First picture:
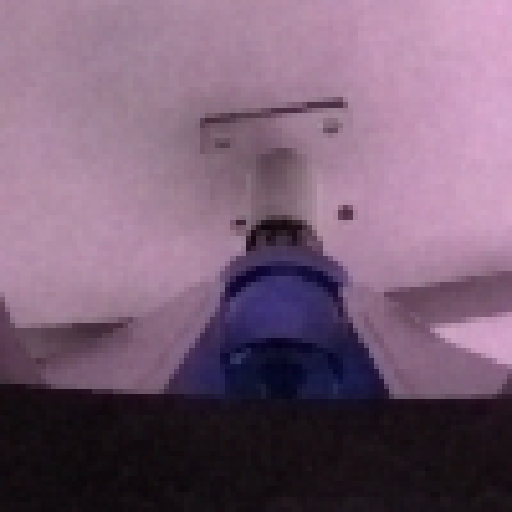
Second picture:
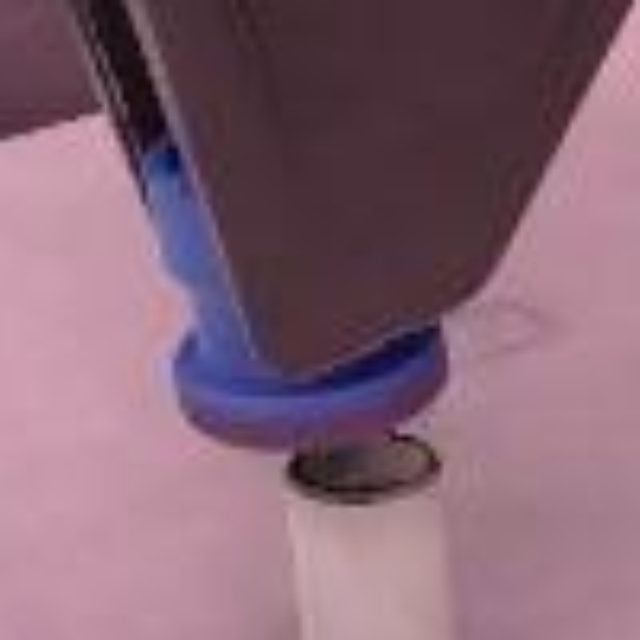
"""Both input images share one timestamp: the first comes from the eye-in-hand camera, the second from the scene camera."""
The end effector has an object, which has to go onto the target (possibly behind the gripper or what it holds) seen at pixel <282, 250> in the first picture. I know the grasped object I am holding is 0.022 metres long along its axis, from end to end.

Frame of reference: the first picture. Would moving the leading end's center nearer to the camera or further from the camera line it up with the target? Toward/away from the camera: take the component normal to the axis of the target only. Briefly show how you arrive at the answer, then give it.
The first picture: leading end at (284, 292), target at (282, 250)
The second picture: leading end at (315, 394), target at (361, 461)
Let g be the gap along the axis, d the offset away from the first picture's camera, and s the offset to the right in the first picture
s ≈ 0.2 mm
In the first picture it looks 4.6 mm out along the axis: 0.58 g + 0.81 d = 4.6
In the second picture it looks 3.7 mm out along the axis: 0.9 g - 0.14 d - 0.42 s = 3.7
Solving: g = 4.6 mm, d = 2.4 mm
Answer: nearer

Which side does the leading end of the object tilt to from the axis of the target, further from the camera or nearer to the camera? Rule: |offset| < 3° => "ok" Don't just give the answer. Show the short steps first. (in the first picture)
Leading end at (284, 292)
10 mm back along its center line: (281, 355)
If it were straight, that would be at (282, 349)
The difference has a component of 5.4 px further from the camera
At about 7.37 px/mm, that's 5.4 / 7.37 = 0.7 mm
Its tail end leans asin(0.7 / 10) = 4° that way, so its leading end points nearer to the camera
Answer: nearer
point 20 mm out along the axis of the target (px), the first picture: (280, 365)
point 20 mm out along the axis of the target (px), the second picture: (329, 118)
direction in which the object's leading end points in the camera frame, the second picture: [0.22, 0.91, 0.34]
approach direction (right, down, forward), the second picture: [0.15, 0.93, 0.34]
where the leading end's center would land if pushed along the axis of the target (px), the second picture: (323, 471)
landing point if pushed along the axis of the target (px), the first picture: (284, 267)
